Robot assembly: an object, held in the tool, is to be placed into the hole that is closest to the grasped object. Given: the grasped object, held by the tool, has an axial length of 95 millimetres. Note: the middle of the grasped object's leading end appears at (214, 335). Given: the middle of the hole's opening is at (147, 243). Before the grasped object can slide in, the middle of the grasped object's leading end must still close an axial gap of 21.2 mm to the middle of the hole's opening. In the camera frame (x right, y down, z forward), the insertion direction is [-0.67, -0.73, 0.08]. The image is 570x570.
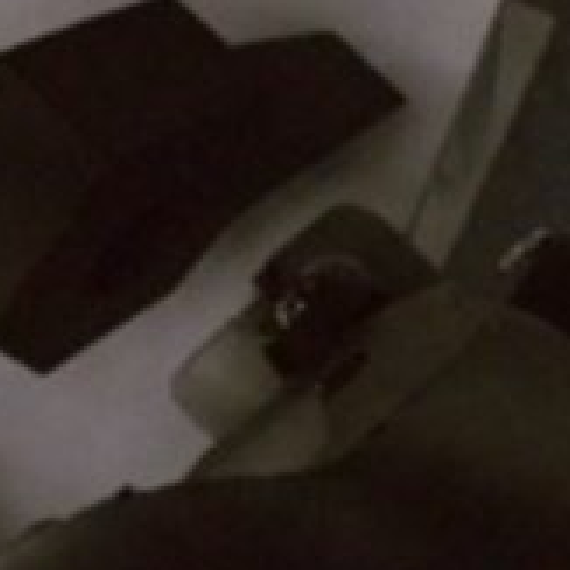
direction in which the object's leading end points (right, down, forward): [-0.68, -0.72, -0.14]
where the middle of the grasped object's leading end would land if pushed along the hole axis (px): (140, 255)
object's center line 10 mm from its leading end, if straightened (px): (251, 374)

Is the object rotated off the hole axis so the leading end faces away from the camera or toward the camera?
toward

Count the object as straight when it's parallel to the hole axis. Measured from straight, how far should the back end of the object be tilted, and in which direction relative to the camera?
13°, toward the camera

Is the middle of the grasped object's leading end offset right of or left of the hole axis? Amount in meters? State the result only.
0.0025 m left

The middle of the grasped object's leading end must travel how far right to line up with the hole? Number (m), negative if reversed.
+0.0025

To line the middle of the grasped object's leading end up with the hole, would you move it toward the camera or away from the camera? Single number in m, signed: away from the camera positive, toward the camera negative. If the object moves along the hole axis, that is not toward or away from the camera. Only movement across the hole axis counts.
-0.0027

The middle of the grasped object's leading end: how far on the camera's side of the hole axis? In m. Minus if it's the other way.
-0.0027
